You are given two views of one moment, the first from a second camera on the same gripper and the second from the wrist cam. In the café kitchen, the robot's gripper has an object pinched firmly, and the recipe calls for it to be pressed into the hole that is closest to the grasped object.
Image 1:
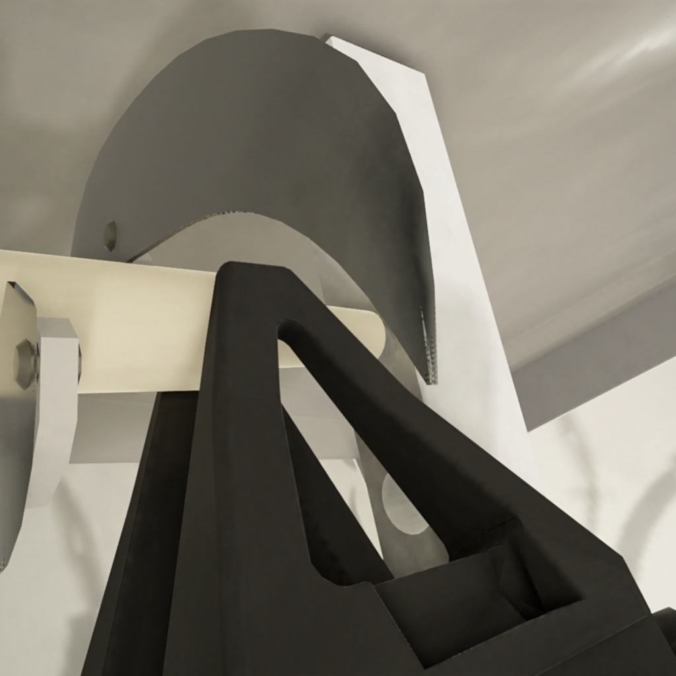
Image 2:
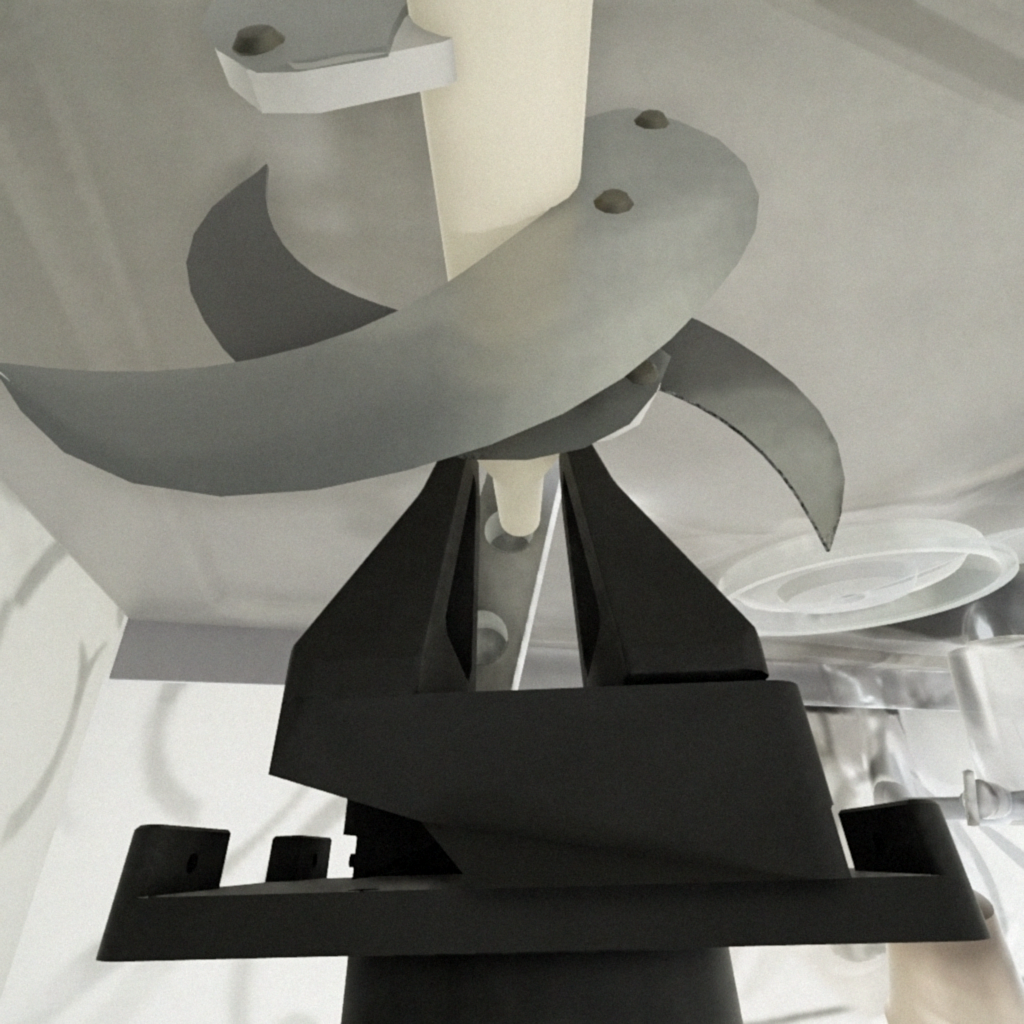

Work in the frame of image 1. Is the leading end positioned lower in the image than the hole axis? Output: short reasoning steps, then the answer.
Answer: Leading end at [367, 337], hole at [371, 352]
Gap along the axis ≈ 3.0 mm
Pushed straight in, it lands at [376, 337]
Its miss has a component of 15.2 px up in the image
Scale that way ≈ 4.32 px/mm
Offset = 15.2 / 4.32 = 3.5 mm
So: No
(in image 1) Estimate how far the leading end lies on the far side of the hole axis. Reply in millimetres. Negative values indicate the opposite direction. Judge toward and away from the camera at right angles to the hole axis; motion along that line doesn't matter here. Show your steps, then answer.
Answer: Image 1: leading end at [367, 337], hole at [371, 352]
Image 2: leading end at [519, 519], hole at [509, 530]
Let g be the gap along the axis, d the offset away from image 1's camera, and s the offset downward in image 1
s ≈ -3.5 mm
In image 1 it looks 0.8 mm out along the axis: 0.7 g + 0.71 d + 0.01 s = 0.8
In image 2 it looks 3.4 mm across the axis (right is positive): -0.86 d - 0.51 s = 3.4
Solving: g = 3.1 mm, d = -1.9 mm
So: -1.9
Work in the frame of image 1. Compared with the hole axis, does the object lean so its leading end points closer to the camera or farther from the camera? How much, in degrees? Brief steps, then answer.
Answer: If it were straight, the object would be seen about 45° from end-on
It's seen about 48° from end-on
Its rear end leans 48 - 45 = 3° farther from the camera, so its leading end points closer to the camera
So: Closer, 3 degrees
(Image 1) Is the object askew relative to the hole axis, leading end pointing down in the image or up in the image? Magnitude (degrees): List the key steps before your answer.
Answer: Leading end at [367, 337]
50 mm back along its center line: [156, 329]
If it were straight, that would be at [163, 342]
The difference has a component of 14.0 px up in the image
At about 5.72 px/mm, that's 14.0 / 5.72 = 2.4 mm
Its rear end leans asin(2.4 / 50) = 3° that way, so its leading end points down in the image
So: Down, 3 degrees
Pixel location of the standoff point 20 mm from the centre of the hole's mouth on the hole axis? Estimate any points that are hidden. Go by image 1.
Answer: [304, 355]
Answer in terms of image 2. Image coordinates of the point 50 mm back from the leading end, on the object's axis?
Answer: [515, 404]
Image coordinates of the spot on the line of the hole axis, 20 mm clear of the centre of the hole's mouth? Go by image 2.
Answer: [508, 497]
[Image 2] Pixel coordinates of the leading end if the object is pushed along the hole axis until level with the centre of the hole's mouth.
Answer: [519, 523]
